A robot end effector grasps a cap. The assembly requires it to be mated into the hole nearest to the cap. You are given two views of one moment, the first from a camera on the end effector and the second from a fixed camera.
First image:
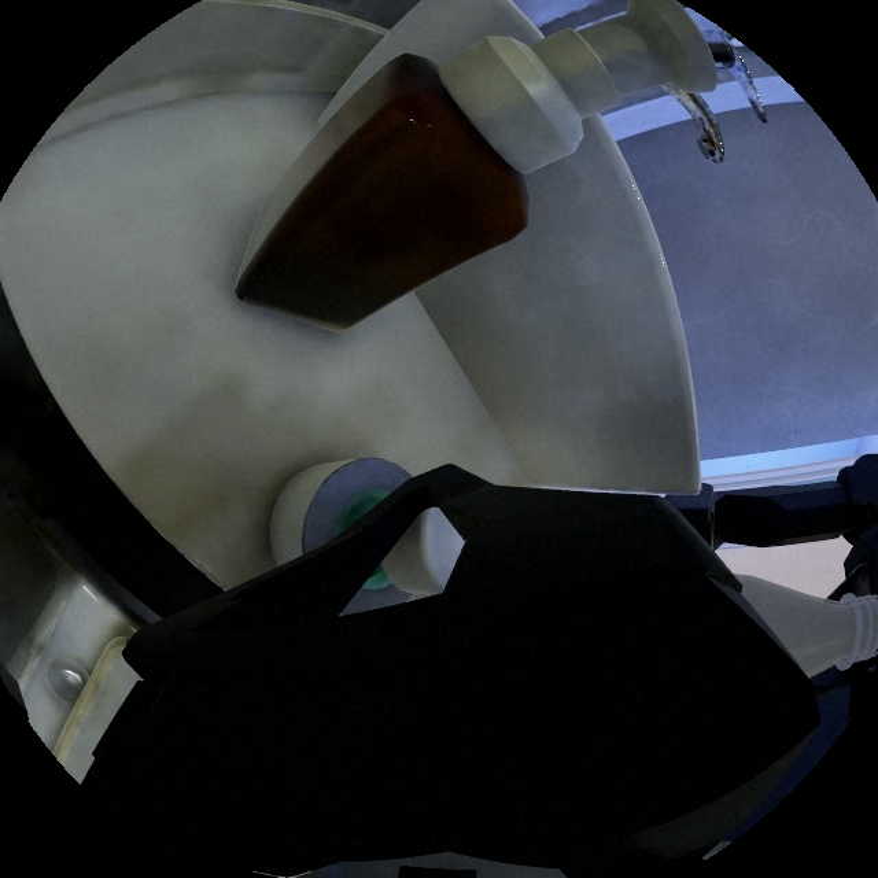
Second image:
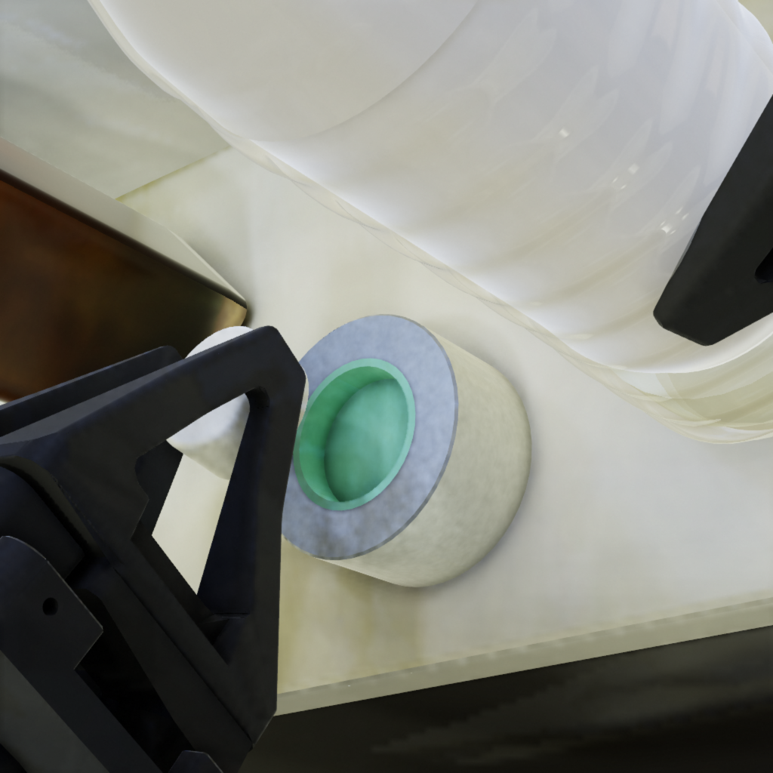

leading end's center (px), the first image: (413, 541)
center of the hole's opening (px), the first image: (377, 539)
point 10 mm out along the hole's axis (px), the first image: (395, 542)
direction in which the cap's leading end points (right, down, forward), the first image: [-0.82, 0.23, 0.52]
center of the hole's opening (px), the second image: (352, 433)
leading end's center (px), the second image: (255, 417)
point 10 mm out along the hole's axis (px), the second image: (323, 420)
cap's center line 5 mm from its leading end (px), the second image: (240, 406)
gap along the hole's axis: 25 mm
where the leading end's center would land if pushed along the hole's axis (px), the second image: (331, 450)
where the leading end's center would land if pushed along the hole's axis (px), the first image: (363, 534)
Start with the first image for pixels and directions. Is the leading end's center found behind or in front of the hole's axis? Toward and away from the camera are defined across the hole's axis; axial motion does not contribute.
in front
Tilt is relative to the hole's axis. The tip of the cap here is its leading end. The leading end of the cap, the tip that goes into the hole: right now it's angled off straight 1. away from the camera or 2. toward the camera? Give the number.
2
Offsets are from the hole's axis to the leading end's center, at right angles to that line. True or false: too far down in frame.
False
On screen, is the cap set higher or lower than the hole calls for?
higher
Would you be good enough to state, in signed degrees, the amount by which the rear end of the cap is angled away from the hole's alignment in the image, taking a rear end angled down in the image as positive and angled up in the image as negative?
-9.1°
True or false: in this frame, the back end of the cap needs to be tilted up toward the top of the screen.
False
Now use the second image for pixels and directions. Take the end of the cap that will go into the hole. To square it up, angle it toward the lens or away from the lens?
Away from the lens
